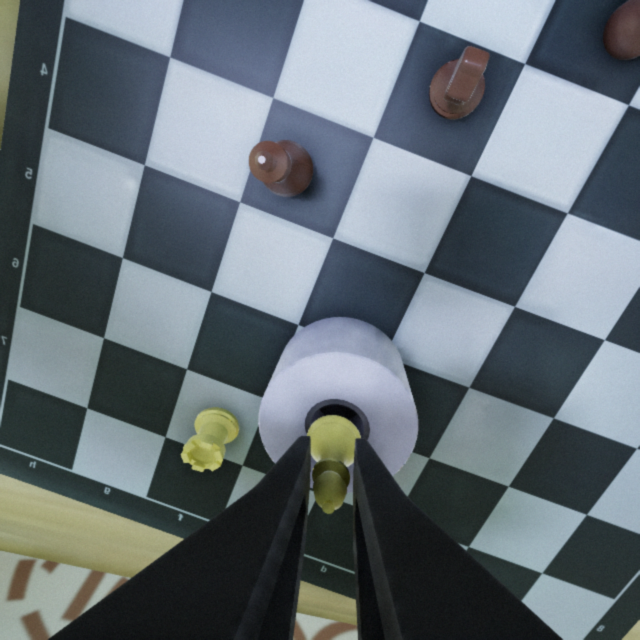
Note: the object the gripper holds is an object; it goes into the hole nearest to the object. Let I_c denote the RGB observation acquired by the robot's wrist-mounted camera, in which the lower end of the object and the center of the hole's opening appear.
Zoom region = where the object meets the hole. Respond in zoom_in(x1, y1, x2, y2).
zoom_in(230, 400, 400, 570)
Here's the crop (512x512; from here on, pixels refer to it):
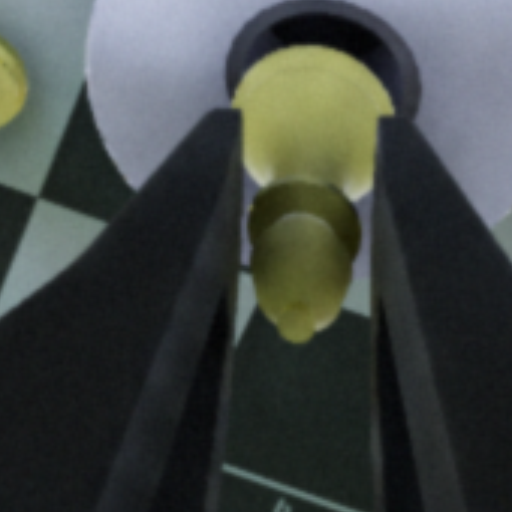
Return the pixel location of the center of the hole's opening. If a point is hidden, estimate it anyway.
(322, 83)
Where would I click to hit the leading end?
(313, 118)
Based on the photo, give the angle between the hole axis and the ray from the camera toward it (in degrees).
31.9°
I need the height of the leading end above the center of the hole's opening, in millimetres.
7 mm
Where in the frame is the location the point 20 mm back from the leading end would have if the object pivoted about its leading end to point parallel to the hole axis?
(303, 250)
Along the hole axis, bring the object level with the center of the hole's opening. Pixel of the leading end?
(316, 81)
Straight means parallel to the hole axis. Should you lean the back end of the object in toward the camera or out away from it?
away
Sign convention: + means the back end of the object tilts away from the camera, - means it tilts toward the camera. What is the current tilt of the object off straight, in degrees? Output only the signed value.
-5.8
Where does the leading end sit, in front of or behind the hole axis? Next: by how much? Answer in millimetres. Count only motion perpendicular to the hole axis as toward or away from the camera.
0 mm
